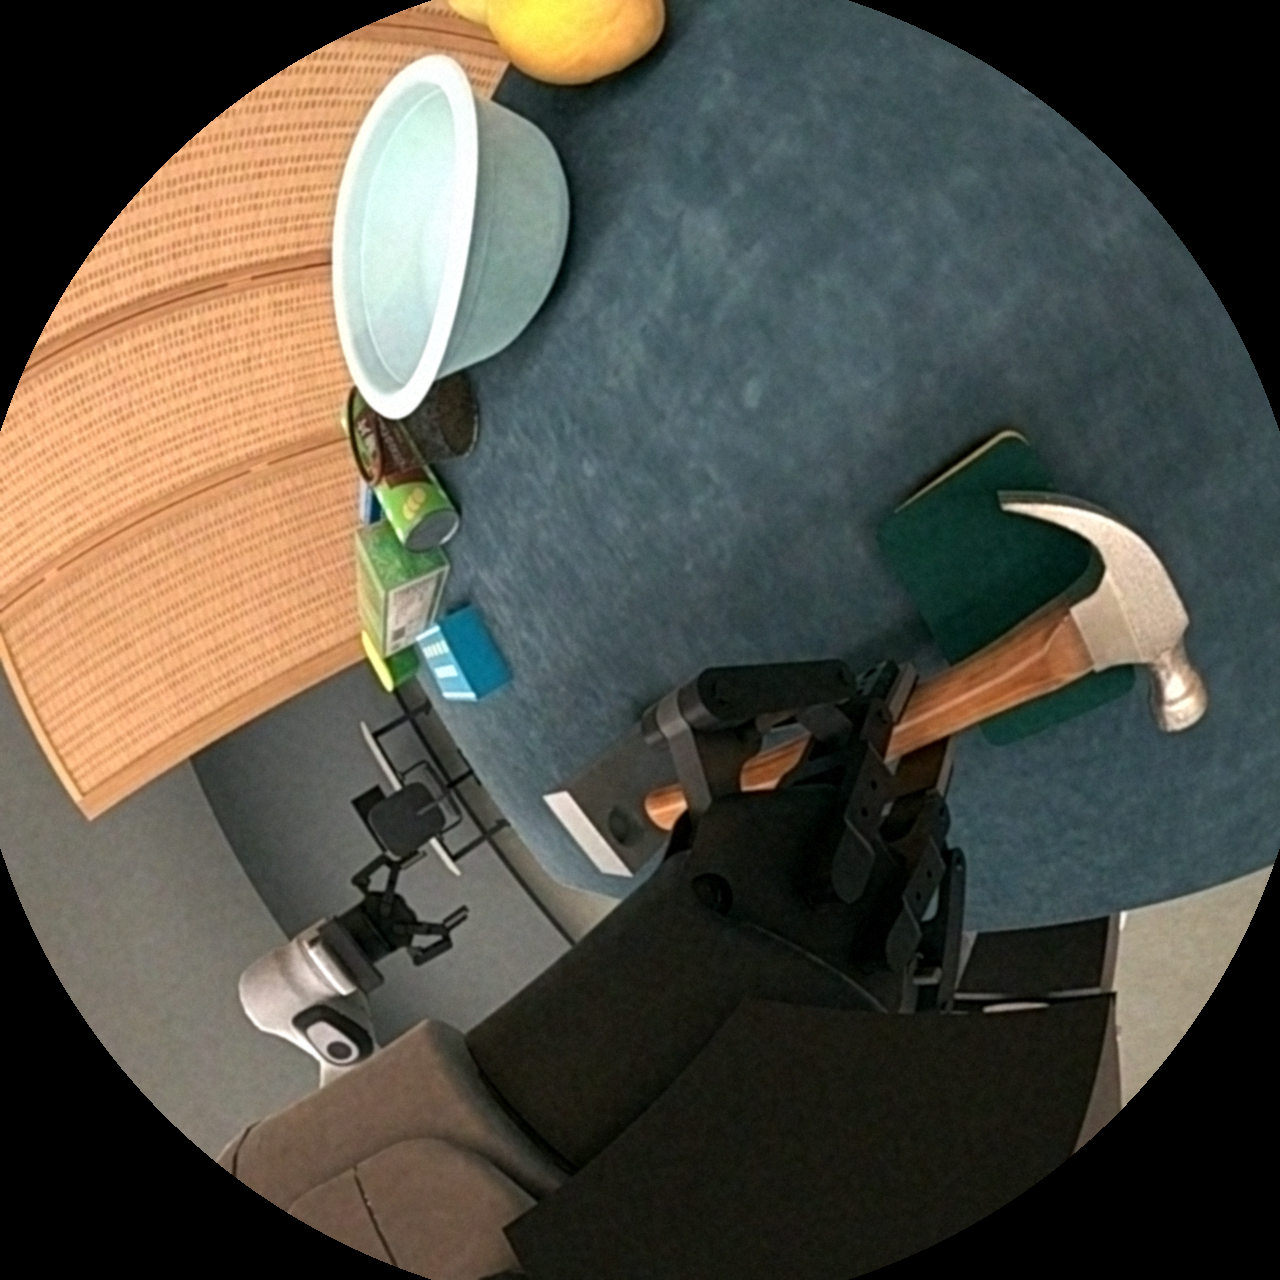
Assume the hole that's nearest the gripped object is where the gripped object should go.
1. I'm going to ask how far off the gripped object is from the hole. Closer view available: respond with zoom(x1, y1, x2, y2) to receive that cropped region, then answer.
zoom(570, 750, 700, 880)
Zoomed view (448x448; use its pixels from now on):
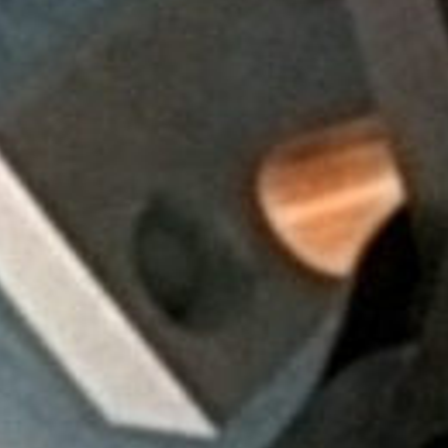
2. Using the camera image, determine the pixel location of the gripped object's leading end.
[312, 208]
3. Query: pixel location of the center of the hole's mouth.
[192, 261]
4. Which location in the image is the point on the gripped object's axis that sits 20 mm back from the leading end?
[368, 191]
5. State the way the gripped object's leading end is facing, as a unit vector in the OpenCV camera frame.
[-0.47, 0.45, 0.76]
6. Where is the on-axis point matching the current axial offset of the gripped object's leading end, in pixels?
[268, 257]
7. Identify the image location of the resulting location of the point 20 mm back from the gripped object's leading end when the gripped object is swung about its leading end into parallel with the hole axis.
[370, 201]
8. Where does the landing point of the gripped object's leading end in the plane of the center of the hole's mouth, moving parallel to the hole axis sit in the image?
[235, 216]
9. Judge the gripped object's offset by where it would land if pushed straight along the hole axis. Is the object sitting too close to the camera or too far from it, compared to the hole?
Too far
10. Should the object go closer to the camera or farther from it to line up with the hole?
Closer
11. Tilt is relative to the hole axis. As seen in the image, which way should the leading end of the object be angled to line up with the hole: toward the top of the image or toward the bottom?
top
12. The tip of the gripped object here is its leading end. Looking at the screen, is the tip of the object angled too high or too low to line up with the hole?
Too low
